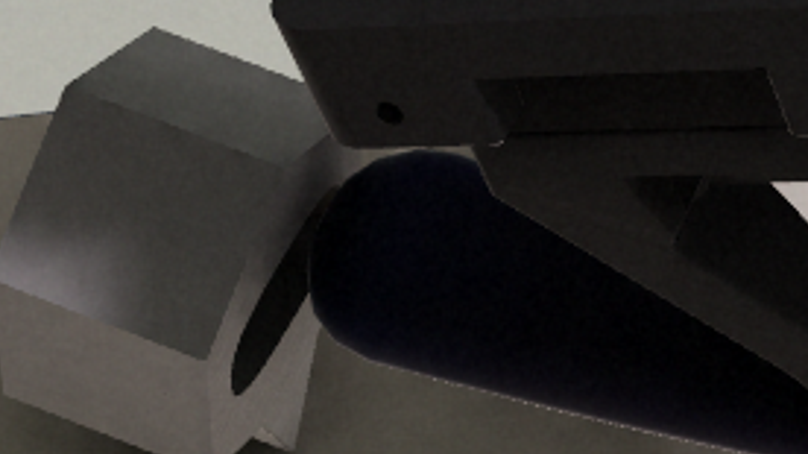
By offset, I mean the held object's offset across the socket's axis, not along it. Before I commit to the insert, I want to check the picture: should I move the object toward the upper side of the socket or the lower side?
Move it toward the lower side in the picture.

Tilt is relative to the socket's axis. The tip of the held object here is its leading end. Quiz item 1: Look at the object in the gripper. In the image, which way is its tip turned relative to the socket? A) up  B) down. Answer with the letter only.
B

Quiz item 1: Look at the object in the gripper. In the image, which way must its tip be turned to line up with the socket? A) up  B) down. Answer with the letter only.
A

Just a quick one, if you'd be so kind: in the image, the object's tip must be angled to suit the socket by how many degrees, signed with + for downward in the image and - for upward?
-4°
